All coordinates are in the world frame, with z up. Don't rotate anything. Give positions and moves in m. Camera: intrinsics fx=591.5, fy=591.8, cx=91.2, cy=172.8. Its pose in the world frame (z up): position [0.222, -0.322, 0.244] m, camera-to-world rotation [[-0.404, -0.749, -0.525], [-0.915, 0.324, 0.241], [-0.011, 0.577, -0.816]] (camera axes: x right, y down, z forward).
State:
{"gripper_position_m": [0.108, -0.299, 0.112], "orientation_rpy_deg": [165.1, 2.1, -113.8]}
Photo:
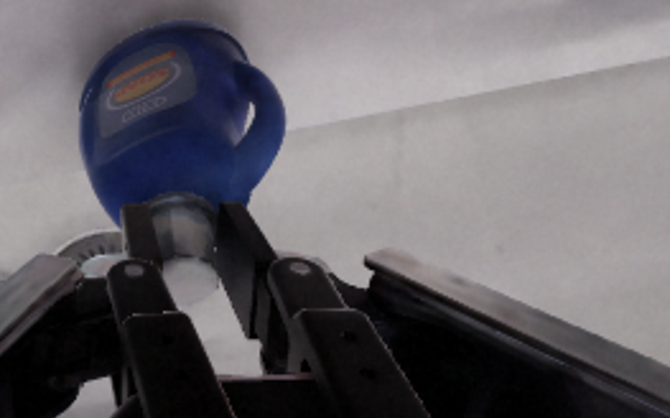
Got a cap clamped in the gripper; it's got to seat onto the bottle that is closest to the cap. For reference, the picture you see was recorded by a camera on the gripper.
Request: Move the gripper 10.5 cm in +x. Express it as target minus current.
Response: [0.105, 0.000, 0.000]

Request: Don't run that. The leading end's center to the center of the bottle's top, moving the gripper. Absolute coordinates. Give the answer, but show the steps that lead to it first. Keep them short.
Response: Now at [0.108, -0.299, 0.112]
Move by [-0.002, -0.001, -0.004]
x: 0.108 - 0.002 = 0.106
y: -0.299 - 0.001 = -0.300
z: 0.112 - 0.004 = 0.108
Answer: [0.106, -0.300, 0.108]
